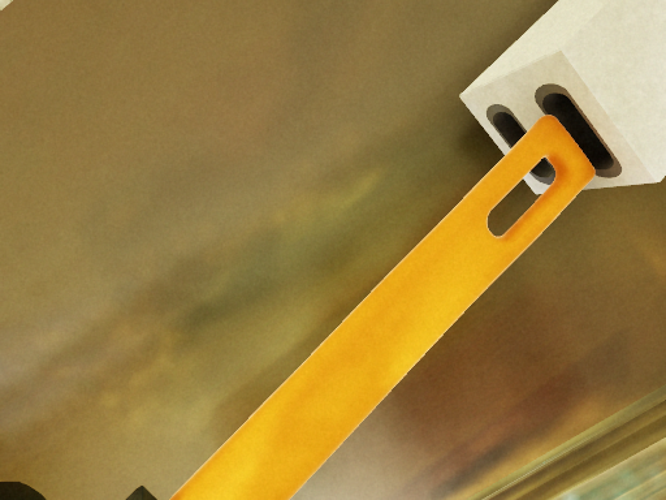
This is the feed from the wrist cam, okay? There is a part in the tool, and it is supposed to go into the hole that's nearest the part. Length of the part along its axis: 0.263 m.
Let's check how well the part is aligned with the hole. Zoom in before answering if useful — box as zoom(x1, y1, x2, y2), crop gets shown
zoom(310, 0, 630, 320)
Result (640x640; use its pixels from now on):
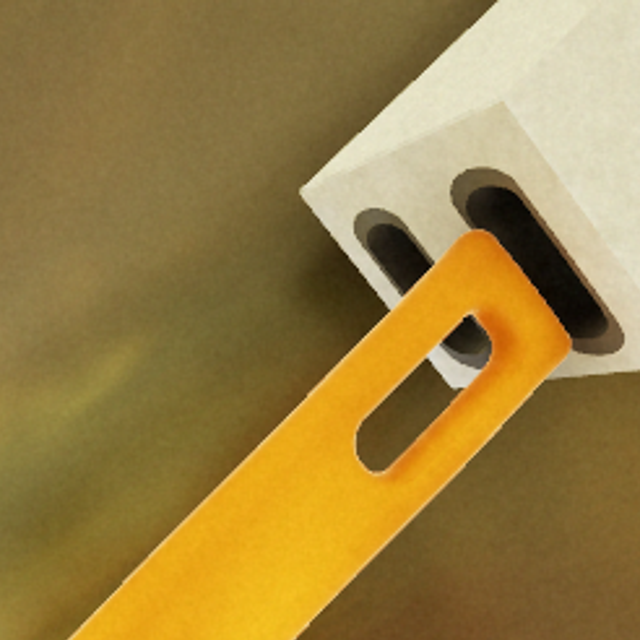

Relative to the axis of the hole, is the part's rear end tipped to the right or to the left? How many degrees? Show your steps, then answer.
Leading end at (525, 285)
50 mm back along its center line: (268, 556)
If it were straight, that would be at (262, 553)
The difference has a component of 6.6 px to the right
At about 8.36 px/mm, that's 6.6 / 8.36 = 0.8 mm
Its rear end leans asin(0.8 / 50) = 1° that way, so its leading end points to the left
Answer: Right, 1°

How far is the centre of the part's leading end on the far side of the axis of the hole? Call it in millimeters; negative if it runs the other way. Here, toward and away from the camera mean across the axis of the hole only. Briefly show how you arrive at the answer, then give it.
Leading end at (525, 285), hole at (535, 264)
Gap along the axis ≈ 1.1 mm
Pushed straight in, it lands at (530, 279)
Its miss has a component of 14.8 px further from the camera
Scale that way ≈ 4.59 px/mm
Offset = 14.8 / 4.59 = 3.2 mm
Answer: 3.2

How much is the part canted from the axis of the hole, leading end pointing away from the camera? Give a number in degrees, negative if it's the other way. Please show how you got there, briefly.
If it were straight, the part would be seen about 58° from end-on
It's seen about 57° from end-on
Its rear end leans 58 - 57 = 1° nearer to the camera, so its leading end points further from the camera
Answer: 1

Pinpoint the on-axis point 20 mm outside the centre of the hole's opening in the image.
(432, 370)

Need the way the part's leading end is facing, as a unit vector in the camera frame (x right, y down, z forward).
[0.70, -0.69, 0.19]
